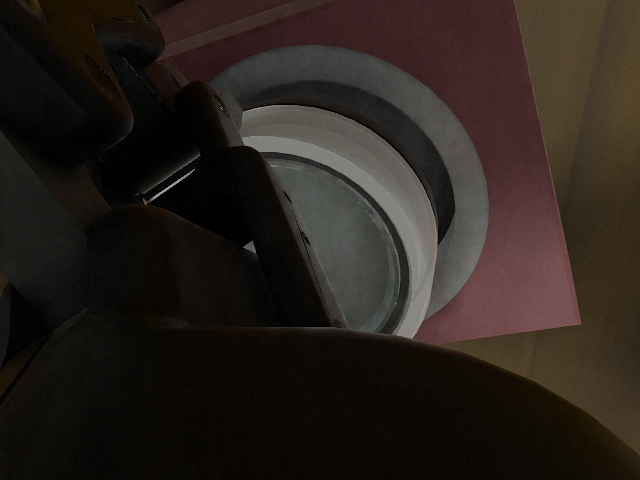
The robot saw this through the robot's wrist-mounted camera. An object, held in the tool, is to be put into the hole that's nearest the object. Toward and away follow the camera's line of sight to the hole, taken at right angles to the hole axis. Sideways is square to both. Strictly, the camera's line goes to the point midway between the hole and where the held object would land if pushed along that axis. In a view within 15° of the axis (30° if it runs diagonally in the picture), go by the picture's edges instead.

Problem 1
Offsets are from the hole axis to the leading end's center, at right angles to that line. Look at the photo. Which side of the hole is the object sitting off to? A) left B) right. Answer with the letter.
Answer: A
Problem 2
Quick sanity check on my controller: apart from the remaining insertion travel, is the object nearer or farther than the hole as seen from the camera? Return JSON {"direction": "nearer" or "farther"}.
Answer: {"direction": "farther"}
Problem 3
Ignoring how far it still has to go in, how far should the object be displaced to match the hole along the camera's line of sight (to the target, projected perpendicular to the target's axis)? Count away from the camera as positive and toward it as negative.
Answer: -3 mm
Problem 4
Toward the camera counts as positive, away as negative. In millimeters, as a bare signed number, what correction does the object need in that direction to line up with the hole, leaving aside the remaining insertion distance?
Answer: 3
